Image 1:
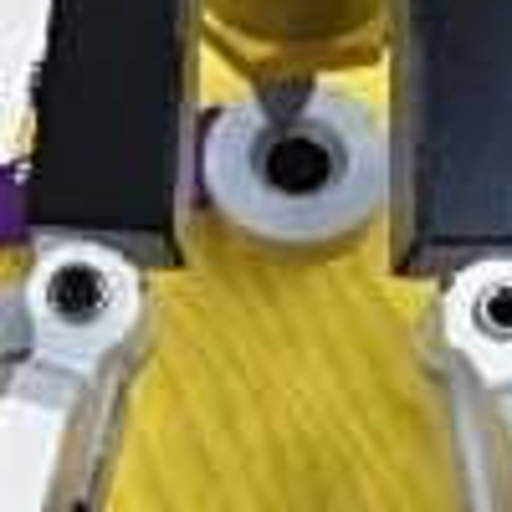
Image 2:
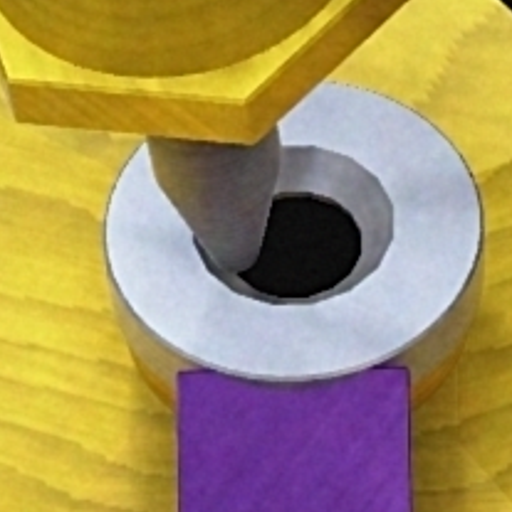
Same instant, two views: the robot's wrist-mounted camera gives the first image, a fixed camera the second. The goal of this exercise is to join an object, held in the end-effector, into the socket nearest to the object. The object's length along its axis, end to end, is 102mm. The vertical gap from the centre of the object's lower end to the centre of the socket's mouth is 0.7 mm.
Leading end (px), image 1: [280, 129]
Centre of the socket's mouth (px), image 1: [298, 157]
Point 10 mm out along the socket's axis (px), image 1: [300, 124]
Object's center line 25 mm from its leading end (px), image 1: [287, 29]
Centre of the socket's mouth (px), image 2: [293, 224]
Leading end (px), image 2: [236, 254]
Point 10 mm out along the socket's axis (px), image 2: [287, 145]
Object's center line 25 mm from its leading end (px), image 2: [195, 48]
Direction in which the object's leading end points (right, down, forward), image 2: [0.08, 0.62, 0.78]
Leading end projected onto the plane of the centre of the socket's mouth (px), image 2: [236, 259]
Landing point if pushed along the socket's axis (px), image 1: [280, 131]
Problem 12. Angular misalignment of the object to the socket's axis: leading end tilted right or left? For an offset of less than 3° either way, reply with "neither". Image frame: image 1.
neither
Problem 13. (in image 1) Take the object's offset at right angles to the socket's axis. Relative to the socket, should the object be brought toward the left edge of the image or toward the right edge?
It should be brought toward the right edge.
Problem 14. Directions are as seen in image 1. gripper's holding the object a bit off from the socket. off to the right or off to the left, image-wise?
to the left
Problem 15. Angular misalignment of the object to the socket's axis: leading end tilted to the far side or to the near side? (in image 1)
Near side
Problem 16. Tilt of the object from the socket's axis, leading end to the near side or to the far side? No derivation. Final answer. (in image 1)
Near side
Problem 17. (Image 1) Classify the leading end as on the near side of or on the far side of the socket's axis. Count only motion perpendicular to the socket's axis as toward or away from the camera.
Far side
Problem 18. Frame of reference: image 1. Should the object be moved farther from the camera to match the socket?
No
